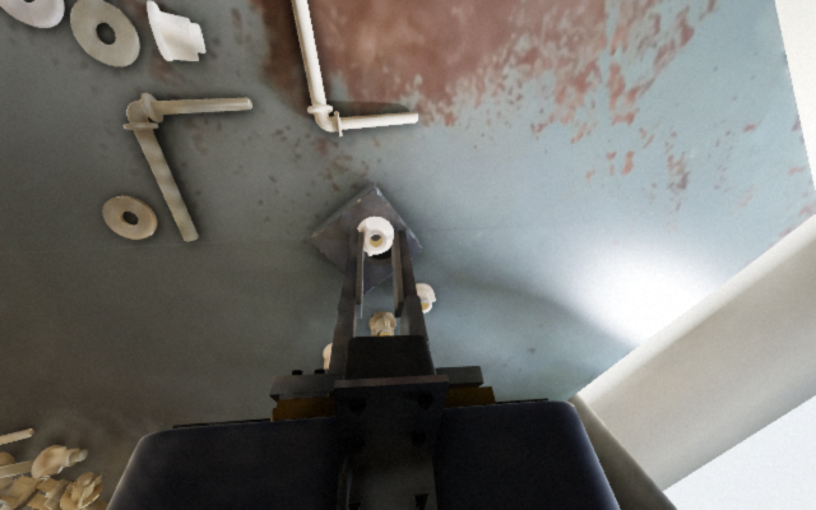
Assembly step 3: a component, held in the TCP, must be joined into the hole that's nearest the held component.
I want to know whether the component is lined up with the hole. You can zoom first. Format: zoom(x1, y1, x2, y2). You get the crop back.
zoom(330, 160, 470, 300)
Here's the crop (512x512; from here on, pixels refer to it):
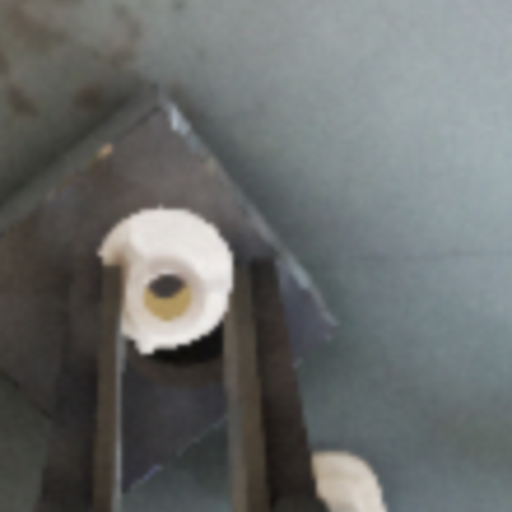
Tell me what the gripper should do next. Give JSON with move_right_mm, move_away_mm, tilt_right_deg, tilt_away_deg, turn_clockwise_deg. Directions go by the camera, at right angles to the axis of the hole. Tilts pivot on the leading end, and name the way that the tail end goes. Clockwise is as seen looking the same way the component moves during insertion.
{"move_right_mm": 3.0, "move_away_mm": 10.7, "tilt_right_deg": 0, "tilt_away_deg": 7, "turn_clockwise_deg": 0}
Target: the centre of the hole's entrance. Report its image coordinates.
[188, 320]
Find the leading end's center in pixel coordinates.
[165, 276]
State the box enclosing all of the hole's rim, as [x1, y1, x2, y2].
[112, 248, 263, 388]
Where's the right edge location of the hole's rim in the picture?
[263, 309]
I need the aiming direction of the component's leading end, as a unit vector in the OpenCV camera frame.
[-0.14, -0.25, 0.96]
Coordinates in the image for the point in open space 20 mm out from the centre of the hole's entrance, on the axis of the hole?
[195, 362]
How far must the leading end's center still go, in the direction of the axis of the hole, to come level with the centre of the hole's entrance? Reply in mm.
5 mm
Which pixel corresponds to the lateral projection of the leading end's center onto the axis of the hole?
[190, 331]
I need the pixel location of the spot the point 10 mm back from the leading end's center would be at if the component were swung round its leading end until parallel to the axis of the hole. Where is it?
[167, 295]
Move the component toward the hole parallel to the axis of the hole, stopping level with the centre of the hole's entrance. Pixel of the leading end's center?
[164, 267]
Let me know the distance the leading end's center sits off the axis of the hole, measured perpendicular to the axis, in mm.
11
